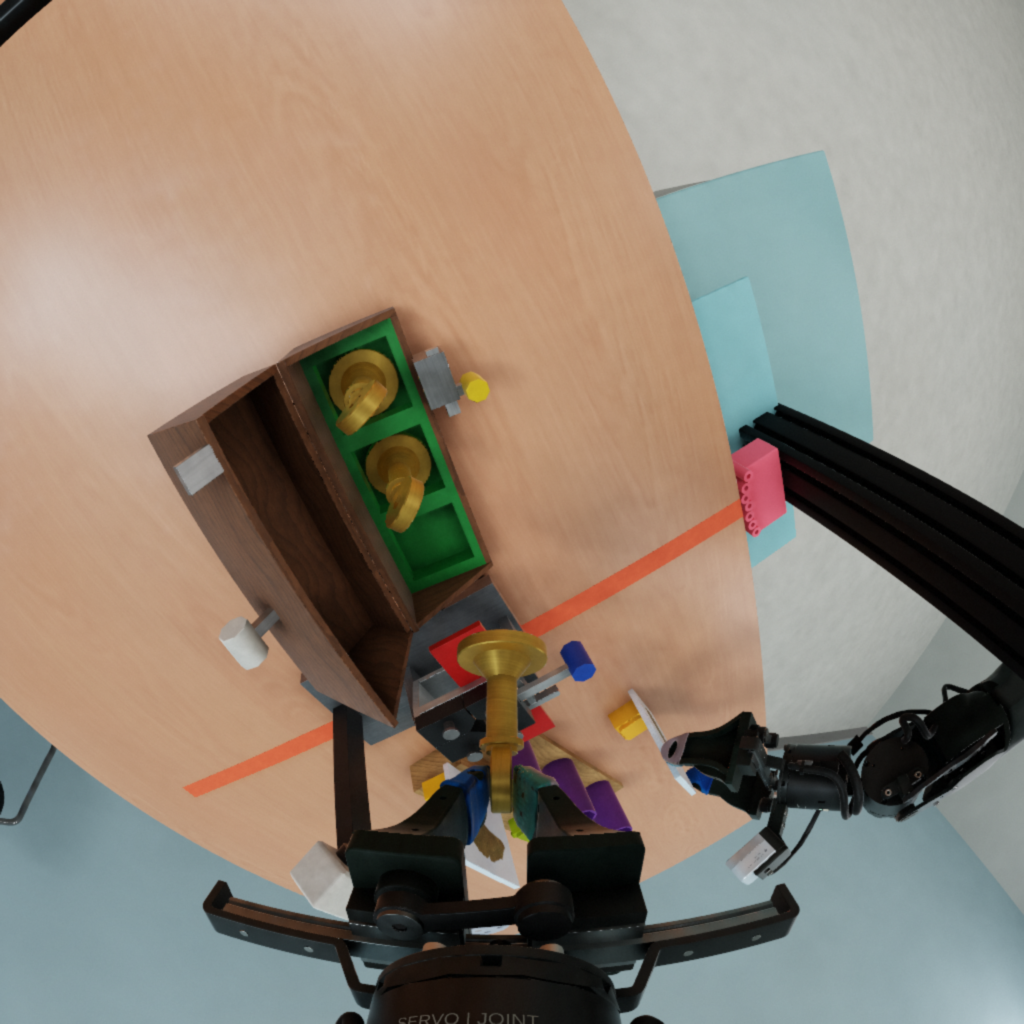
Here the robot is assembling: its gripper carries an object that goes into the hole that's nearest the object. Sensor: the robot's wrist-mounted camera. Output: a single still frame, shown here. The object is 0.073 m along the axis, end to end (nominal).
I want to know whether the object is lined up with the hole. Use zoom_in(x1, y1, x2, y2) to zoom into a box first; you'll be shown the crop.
zoom_in(220, 450, 670, 900)
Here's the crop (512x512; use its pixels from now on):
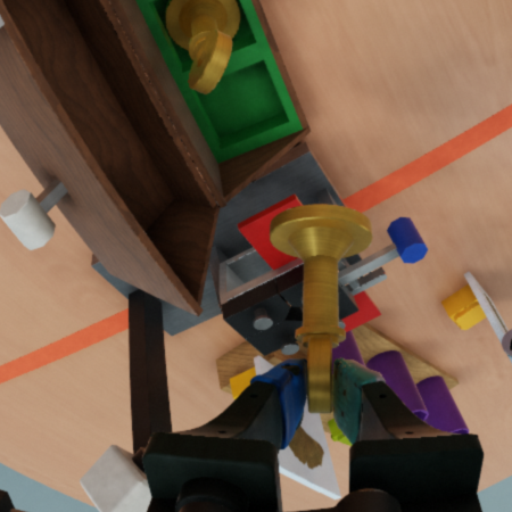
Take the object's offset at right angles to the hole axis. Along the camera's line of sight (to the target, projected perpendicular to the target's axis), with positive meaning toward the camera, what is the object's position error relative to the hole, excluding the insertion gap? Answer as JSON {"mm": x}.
{"mm": 3}
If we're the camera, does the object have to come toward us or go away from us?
away from us
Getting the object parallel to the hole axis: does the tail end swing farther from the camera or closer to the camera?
closer
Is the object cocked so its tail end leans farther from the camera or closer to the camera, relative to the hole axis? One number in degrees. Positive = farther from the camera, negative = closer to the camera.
19.3
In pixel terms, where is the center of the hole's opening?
(241,106)
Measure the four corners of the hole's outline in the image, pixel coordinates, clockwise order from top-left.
(190,89), (264,59), (290,121), (220,149)
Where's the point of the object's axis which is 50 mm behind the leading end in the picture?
(320,350)
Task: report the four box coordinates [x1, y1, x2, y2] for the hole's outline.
[190, 59, 290, 149]
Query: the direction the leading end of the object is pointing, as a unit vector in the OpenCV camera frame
[0.00, -0.75, 0.66]
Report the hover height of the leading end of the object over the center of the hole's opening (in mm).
113 mm
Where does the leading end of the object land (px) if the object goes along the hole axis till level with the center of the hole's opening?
(271,92)
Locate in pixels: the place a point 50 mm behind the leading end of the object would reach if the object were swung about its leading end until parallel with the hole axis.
(358,324)
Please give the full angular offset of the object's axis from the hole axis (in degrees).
25.9 degrees
